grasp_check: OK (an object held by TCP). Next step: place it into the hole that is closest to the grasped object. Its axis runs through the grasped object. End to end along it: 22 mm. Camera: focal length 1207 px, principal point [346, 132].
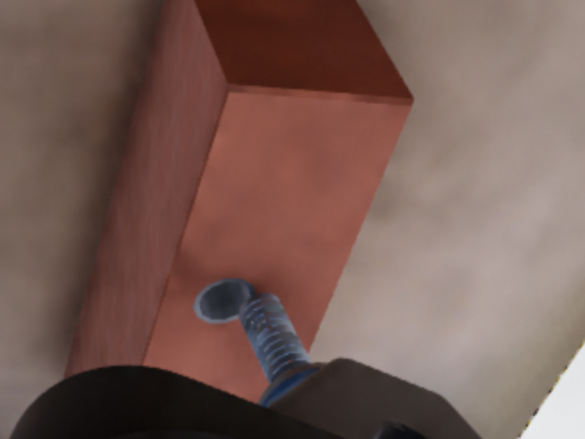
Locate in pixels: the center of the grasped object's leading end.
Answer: [259, 310]
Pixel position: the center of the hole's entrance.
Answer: [224, 301]
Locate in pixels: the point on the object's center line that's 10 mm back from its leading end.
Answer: [284, 362]
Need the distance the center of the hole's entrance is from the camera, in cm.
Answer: 15.5 cm
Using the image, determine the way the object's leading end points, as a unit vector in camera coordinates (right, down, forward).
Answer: [-0.36, -0.50, 0.79]
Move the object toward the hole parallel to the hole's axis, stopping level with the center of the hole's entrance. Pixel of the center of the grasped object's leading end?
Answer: [255, 299]
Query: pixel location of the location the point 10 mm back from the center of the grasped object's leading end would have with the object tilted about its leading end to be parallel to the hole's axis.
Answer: [280, 370]
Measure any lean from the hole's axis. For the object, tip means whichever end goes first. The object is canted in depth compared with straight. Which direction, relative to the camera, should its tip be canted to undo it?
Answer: Toward the camera
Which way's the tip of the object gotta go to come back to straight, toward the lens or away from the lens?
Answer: Toward
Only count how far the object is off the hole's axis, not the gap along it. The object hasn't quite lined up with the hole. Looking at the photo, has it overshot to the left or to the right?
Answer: It has overshot to the right.
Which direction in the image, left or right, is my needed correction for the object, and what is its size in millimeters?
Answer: Left, 4 mm
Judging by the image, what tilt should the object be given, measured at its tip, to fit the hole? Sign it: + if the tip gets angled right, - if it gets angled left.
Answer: 4°
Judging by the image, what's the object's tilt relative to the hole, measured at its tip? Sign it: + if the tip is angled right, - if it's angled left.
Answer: -4°
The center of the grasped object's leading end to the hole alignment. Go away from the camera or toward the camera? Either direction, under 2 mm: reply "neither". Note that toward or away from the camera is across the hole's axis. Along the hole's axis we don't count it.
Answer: neither
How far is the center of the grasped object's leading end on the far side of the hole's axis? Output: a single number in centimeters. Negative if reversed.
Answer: 0.2
